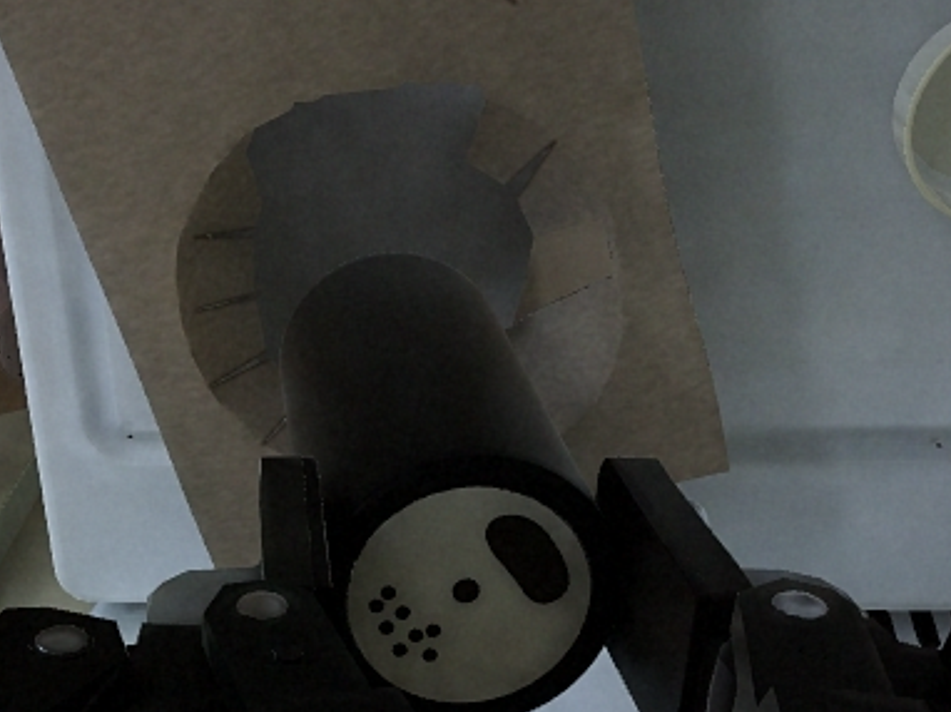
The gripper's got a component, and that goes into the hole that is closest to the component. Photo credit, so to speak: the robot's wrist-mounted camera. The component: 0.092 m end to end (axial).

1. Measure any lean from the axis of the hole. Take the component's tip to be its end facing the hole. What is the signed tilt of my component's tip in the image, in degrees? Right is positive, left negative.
-8°
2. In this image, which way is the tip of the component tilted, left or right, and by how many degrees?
Left, 8 degrees
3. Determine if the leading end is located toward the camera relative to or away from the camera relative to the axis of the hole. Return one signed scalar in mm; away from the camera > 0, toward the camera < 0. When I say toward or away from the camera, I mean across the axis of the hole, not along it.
7.4
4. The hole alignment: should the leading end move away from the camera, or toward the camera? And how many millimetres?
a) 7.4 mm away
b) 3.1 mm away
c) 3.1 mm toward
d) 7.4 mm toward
d
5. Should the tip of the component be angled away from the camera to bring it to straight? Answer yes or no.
no
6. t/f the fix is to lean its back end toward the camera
false
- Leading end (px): (390, 360)
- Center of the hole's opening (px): (397, 297)
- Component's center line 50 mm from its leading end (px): (425, 467)
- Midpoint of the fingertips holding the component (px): (451, 526)
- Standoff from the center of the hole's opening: 13.1 mm
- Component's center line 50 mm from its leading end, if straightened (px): (376, 489)
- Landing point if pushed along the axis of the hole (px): (393, 334)
